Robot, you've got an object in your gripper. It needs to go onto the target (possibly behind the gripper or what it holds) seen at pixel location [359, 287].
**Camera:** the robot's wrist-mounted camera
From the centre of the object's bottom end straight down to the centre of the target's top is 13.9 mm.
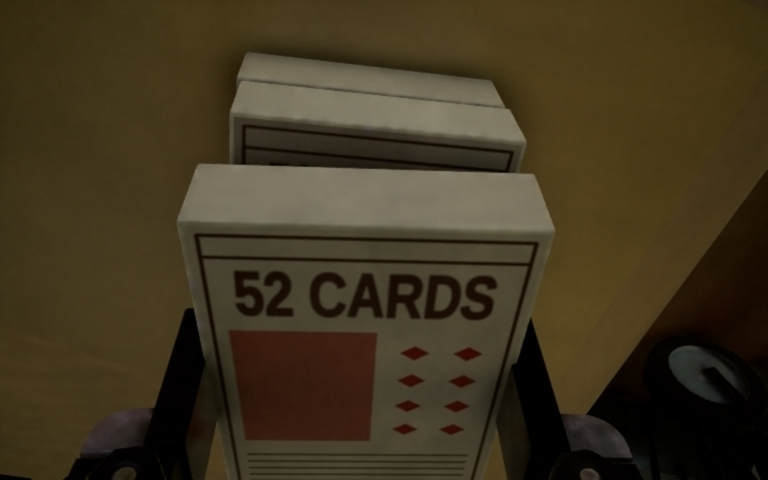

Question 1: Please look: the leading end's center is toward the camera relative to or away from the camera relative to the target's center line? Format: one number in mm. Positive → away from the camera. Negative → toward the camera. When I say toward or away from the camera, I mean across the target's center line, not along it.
0.3
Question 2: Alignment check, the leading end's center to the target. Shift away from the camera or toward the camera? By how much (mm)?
toward, 0.3 mm
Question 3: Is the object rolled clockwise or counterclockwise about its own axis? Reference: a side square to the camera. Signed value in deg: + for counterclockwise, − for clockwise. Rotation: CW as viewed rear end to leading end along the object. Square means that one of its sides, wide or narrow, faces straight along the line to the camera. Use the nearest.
-2
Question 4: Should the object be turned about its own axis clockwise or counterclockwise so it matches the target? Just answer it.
clockwise
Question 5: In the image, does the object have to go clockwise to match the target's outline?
Yes.
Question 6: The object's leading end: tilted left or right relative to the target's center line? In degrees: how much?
right, 2°
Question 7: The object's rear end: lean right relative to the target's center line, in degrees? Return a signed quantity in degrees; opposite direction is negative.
-2
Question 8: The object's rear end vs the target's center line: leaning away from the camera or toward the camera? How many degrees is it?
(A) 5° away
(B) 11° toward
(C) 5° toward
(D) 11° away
A
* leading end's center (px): (361, 326)
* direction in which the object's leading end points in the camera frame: [-0.03, -0.64, 0.77]
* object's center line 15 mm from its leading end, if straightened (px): (363, 373)
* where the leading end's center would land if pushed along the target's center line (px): (360, 288)
